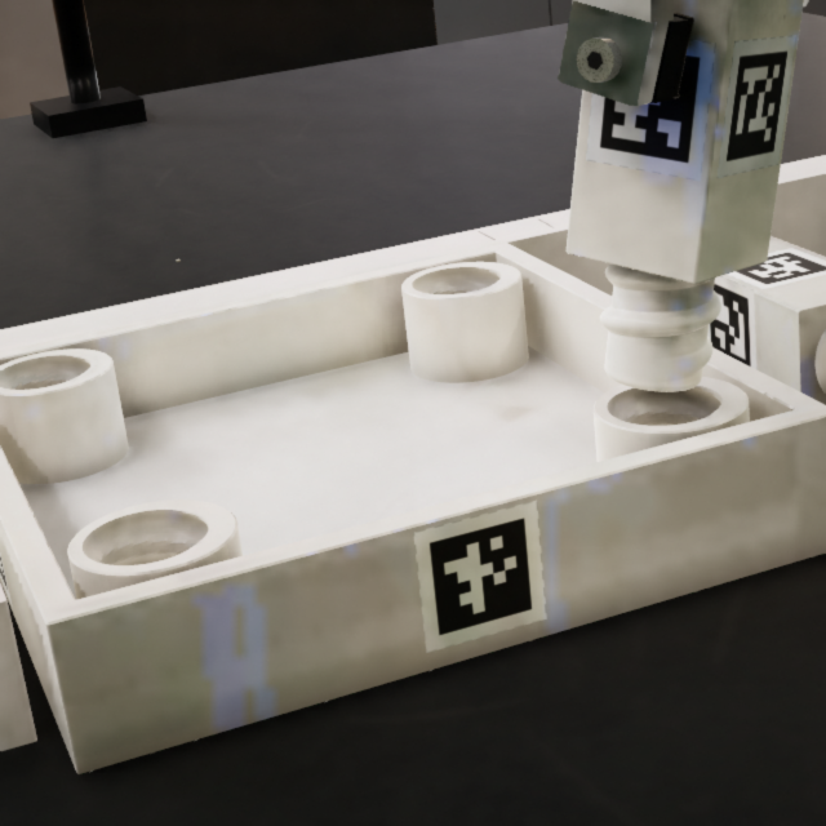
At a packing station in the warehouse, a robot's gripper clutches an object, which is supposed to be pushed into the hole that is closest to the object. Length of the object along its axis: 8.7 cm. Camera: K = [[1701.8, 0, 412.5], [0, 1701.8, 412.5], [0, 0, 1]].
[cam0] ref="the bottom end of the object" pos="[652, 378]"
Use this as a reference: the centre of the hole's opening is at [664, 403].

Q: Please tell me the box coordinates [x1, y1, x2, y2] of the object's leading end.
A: [604, 363, 700, 394]
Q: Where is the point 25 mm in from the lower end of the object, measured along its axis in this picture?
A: [666, 260]
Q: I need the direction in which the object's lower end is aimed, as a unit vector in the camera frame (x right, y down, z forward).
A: [-0.07, 0.94, 0.32]
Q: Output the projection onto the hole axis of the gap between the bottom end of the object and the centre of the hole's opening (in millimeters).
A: 7 mm
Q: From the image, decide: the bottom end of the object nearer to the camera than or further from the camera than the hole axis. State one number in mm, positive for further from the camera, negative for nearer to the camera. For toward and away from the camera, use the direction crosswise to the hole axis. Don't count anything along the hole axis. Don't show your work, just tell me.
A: -4
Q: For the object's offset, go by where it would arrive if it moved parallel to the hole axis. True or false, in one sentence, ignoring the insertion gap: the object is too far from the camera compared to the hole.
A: False, it is not too far from the camera.
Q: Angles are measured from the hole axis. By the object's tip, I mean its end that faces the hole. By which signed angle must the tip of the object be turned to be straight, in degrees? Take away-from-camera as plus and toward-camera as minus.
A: +4°
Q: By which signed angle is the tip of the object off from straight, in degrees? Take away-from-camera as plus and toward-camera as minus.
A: -4°
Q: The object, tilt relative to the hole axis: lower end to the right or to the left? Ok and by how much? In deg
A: Left, 10°
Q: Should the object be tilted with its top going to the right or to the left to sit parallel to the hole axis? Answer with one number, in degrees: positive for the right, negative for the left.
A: -10
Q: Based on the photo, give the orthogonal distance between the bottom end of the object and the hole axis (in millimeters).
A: 4 mm
